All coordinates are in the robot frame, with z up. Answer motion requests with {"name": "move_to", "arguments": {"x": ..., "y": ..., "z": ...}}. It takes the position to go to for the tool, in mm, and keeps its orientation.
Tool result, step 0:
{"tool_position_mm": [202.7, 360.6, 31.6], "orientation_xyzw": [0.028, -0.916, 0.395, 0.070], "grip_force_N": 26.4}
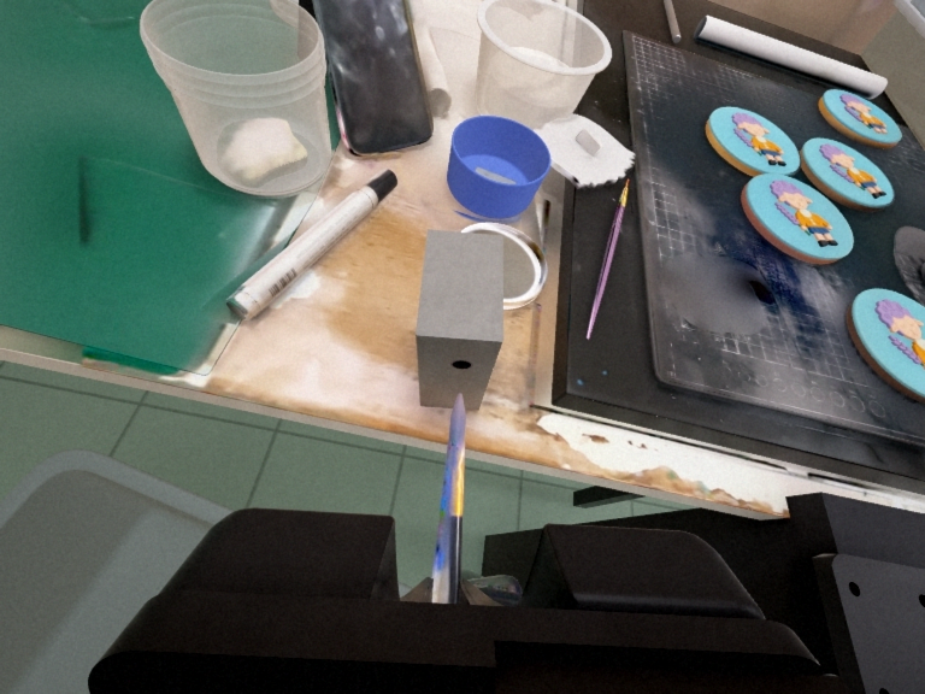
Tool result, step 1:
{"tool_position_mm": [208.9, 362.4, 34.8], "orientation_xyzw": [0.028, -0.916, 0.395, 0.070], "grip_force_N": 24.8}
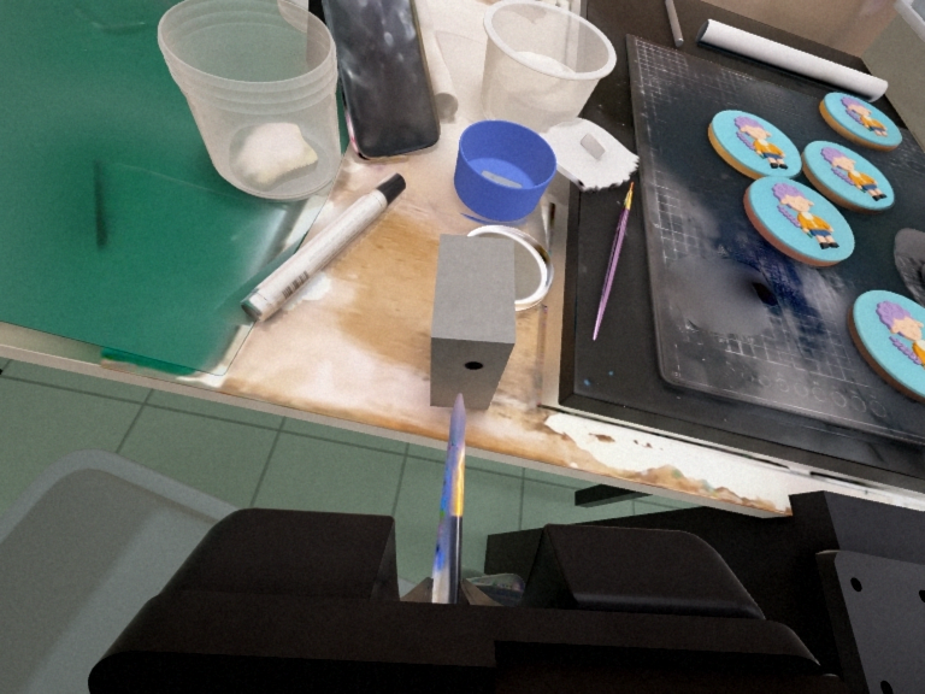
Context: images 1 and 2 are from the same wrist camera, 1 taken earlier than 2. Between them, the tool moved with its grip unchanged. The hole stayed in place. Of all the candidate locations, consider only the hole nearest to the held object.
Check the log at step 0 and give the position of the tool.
[202.7, 360.6, 31.6]
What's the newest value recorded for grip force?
24.8 N
